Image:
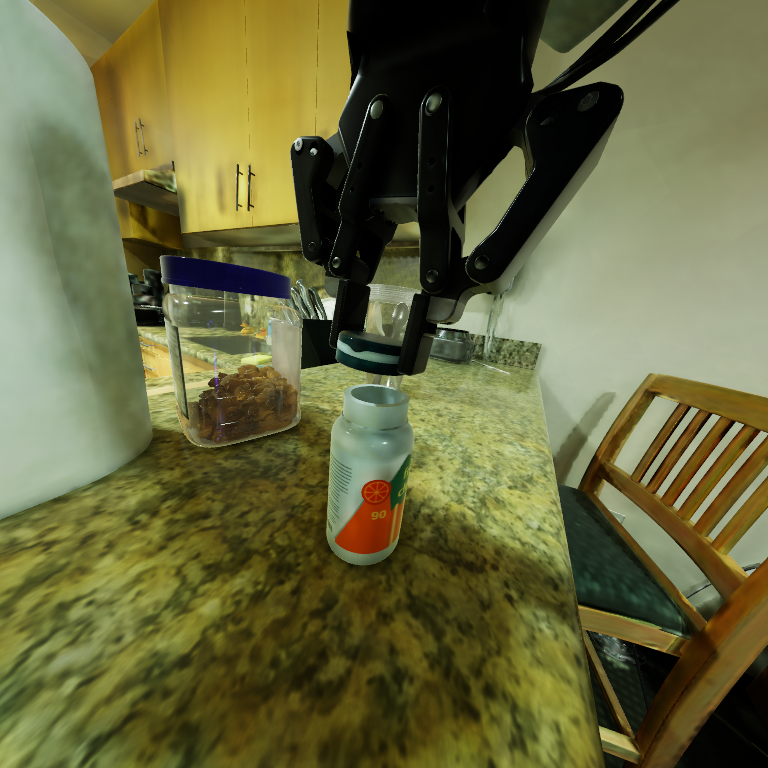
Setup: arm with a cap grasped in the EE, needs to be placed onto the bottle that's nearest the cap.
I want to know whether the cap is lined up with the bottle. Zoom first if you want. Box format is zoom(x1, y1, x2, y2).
zoom(280, 300, 450, 470)
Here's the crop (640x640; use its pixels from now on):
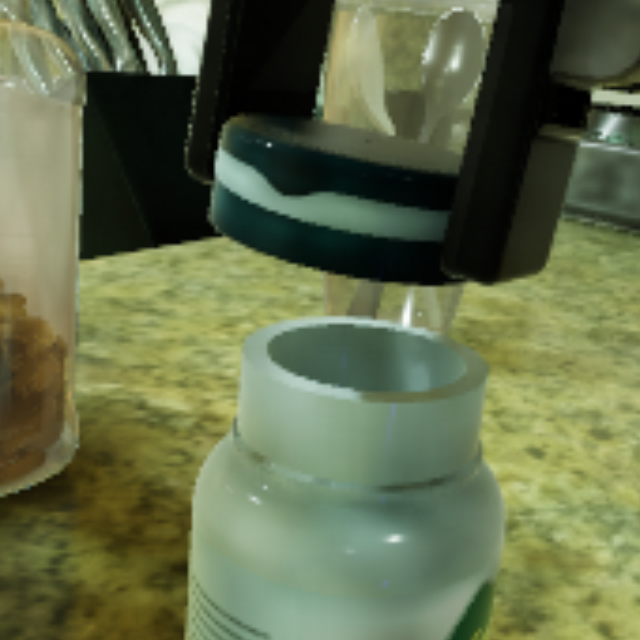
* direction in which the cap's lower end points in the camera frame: [-0.20, 0.94, 0.29]
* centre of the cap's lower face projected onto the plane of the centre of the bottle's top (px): (336, 358)
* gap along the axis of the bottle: 18 mm
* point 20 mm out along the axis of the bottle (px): (381, 227)
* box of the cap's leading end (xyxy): [208, 204, 485, 286]
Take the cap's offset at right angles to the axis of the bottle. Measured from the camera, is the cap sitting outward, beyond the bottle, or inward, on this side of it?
Inward
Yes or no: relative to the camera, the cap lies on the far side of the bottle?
No
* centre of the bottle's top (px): (366, 353)
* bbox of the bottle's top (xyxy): [242, 316, 489, 401]
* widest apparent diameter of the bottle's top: 249 px
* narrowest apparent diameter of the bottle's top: 82 px
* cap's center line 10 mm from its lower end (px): (362, 174)
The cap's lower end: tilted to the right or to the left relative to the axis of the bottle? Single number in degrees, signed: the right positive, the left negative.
-5
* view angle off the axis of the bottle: 71 deg
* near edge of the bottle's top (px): (363, 400)
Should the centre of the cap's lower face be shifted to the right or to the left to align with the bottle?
right
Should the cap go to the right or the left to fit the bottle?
It should go to the right.
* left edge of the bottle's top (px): (242, 340)
